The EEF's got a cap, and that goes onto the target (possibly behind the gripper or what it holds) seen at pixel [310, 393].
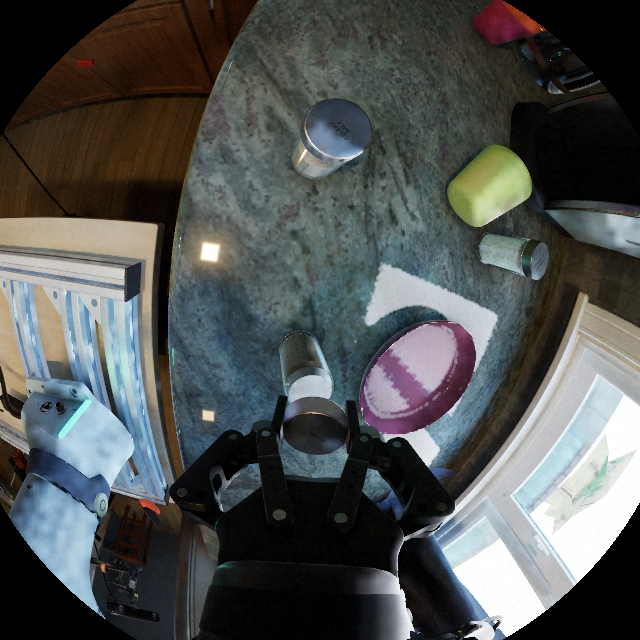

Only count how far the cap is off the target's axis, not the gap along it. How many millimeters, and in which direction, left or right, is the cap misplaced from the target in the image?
1.8 mm, left
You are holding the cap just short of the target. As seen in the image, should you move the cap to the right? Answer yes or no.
Yes
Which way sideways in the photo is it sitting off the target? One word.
left
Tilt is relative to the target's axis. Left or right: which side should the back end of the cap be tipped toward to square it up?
Right
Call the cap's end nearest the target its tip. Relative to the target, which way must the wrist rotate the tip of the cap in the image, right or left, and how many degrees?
Left, 14.9 degrees
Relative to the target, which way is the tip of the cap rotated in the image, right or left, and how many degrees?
Right, 14.9 degrees
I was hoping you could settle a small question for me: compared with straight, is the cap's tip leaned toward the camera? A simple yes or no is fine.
No
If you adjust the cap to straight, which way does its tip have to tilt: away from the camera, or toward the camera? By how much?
Toward the camera, 3.6 degrees
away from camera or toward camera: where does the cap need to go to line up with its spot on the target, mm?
away from camera, 6.5 mm
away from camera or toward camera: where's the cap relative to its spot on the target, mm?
toward camera, 6.5 mm
